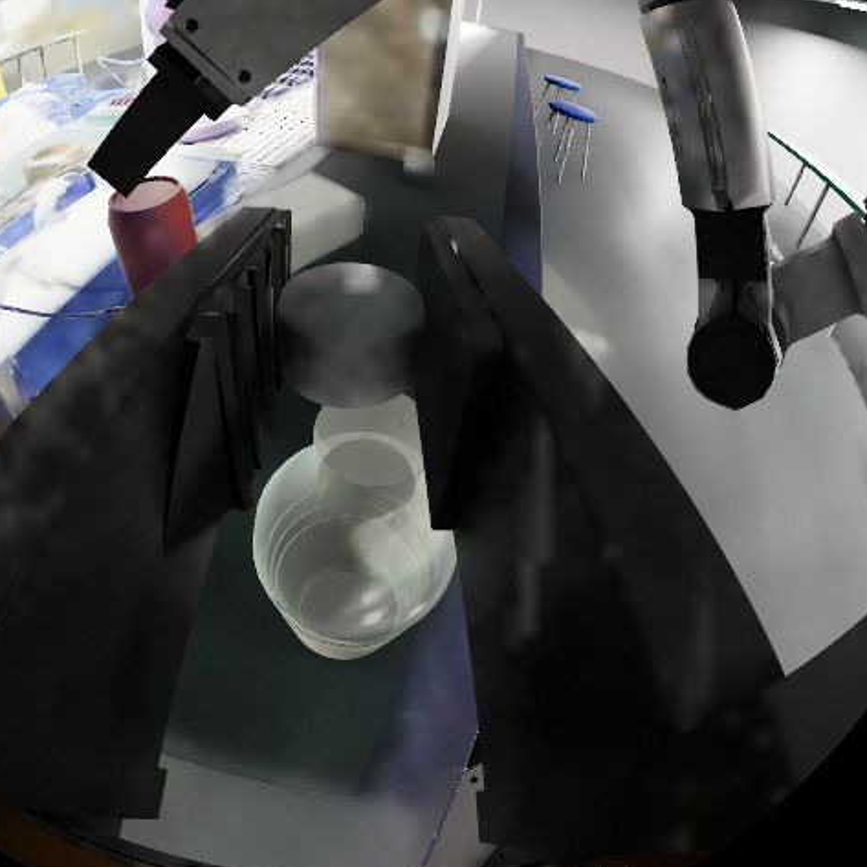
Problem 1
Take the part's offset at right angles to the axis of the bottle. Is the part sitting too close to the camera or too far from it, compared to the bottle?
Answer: Too far
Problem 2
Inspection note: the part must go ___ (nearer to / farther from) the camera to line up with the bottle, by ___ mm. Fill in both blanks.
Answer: Nearer to, 9.1 mm
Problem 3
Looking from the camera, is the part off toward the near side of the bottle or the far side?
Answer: Far side
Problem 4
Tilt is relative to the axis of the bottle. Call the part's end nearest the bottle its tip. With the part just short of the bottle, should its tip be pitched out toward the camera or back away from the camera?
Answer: Back away from the camera
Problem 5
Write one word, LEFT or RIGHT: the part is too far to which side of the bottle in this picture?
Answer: LEFT
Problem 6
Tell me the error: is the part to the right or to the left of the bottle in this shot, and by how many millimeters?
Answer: To the left, 6.0 millimeters
